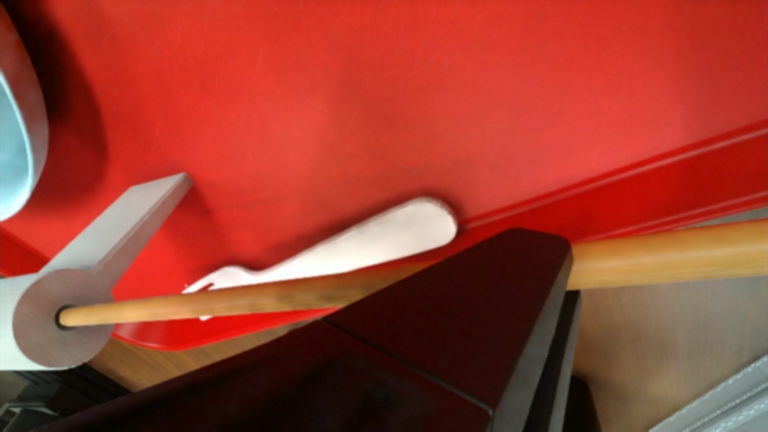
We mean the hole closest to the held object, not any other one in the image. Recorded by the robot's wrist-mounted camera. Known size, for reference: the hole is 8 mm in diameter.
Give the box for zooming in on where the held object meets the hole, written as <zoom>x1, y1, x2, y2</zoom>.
<zoom>20, 280, 130, 390</zoom>
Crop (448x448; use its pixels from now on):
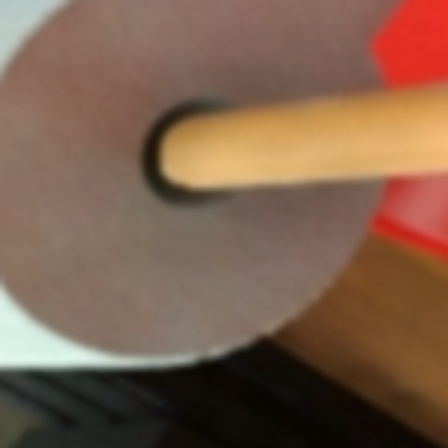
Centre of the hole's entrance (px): (201, 152)
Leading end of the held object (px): (191, 151)
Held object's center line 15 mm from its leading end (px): (325, 138)
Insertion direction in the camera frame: [-0.90, 0.15, 0.42]
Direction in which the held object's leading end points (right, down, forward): [-0.90, 0.16, 0.41]
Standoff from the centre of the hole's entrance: 2.4 mm
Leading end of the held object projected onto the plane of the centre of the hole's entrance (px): (171, 153)
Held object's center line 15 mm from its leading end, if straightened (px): (323, 139)

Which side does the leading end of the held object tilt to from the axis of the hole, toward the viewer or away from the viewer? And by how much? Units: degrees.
Toward, 1 degree

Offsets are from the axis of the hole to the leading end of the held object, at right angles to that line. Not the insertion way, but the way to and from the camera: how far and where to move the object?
2.0 mm farther from the camera
